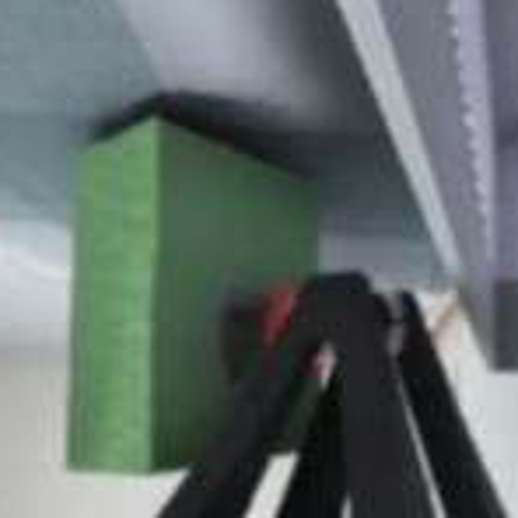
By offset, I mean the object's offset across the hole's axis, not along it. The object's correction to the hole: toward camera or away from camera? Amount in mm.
Away from camera, 6.2 mm.

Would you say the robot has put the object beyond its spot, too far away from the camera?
No

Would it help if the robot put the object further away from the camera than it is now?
Yes
